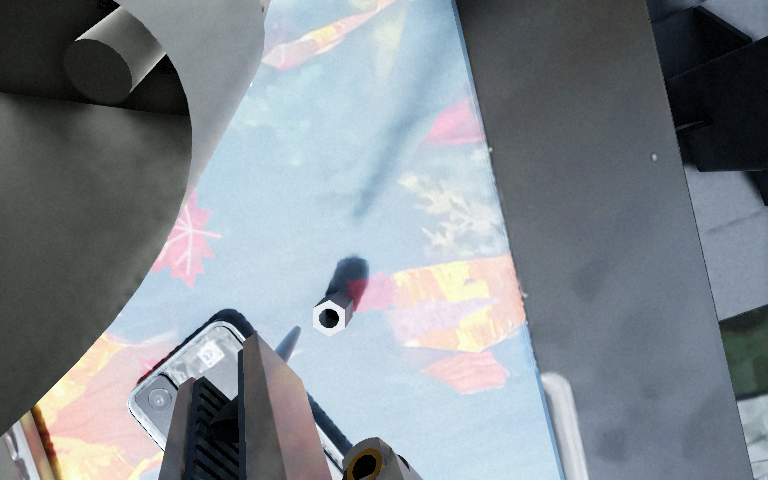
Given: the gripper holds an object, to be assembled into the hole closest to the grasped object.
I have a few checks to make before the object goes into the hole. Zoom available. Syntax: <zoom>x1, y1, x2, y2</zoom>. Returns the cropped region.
<zoom>240, 260, 340, 360</zoom>
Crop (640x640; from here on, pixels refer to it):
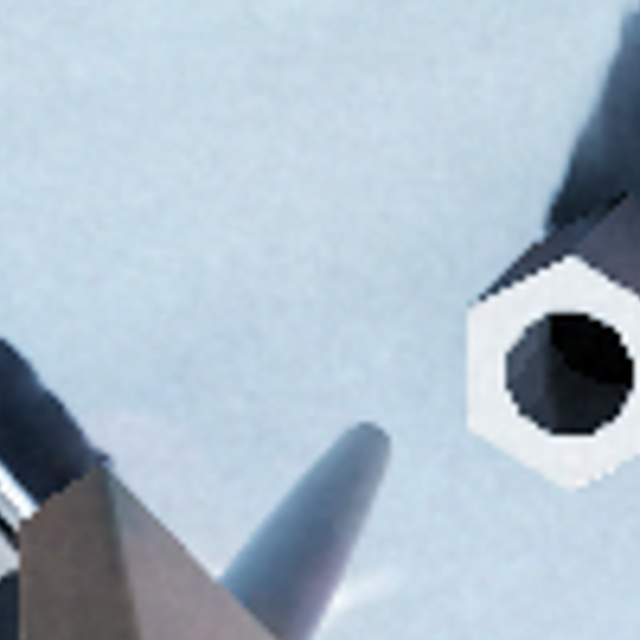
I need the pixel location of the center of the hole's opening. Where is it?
(569, 373)
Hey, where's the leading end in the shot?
(364, 449)
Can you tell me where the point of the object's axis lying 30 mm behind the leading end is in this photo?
(287, 571)
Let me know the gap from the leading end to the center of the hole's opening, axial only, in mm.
23 mm
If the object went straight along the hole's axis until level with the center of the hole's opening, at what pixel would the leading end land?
(451, 358)
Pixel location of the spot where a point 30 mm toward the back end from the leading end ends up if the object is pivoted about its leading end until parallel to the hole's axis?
(223, 597)
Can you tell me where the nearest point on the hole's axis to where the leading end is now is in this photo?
(494, 466)
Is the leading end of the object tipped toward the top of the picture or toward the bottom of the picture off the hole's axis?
down
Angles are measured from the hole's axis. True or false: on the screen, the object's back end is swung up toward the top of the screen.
True
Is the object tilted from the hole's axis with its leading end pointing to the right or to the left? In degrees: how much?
left, 6.9 degrees
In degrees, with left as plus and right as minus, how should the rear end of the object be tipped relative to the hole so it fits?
+6.9°
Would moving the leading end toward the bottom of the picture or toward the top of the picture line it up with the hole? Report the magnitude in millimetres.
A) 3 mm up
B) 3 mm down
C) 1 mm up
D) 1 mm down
D
